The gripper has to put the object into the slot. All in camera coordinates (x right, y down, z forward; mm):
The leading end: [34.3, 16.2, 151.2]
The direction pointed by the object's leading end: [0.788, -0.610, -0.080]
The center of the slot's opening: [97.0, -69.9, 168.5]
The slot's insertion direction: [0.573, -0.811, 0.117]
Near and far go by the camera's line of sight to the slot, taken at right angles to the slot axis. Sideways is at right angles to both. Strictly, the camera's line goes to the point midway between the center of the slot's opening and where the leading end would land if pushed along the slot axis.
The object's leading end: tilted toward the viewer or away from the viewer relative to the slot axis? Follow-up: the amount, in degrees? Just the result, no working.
Toward, 7°
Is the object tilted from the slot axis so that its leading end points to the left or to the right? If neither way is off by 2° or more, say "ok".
Right
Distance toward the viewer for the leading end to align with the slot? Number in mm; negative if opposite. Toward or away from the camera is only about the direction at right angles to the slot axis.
-4.9
